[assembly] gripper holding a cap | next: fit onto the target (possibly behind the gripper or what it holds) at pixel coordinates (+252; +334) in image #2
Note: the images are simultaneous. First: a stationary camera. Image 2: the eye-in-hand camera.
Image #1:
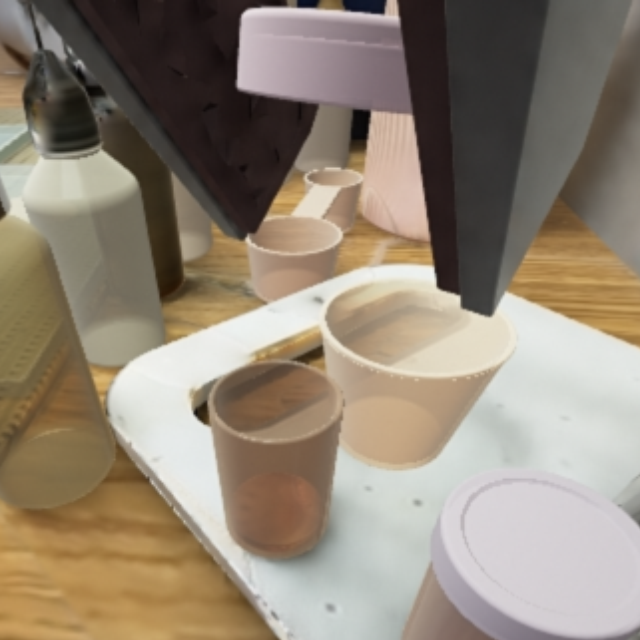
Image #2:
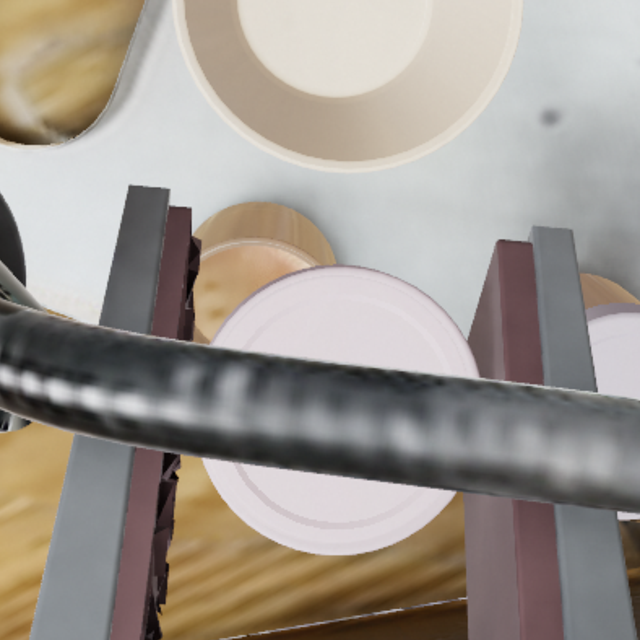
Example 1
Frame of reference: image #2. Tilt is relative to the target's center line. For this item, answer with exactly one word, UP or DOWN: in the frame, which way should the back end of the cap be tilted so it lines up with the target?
DOWN
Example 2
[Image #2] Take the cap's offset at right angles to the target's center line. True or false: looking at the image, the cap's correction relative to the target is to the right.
False
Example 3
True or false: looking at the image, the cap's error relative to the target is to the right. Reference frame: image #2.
True
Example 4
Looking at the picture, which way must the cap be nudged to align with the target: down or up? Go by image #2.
Down
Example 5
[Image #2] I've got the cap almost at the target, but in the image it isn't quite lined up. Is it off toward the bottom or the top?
top
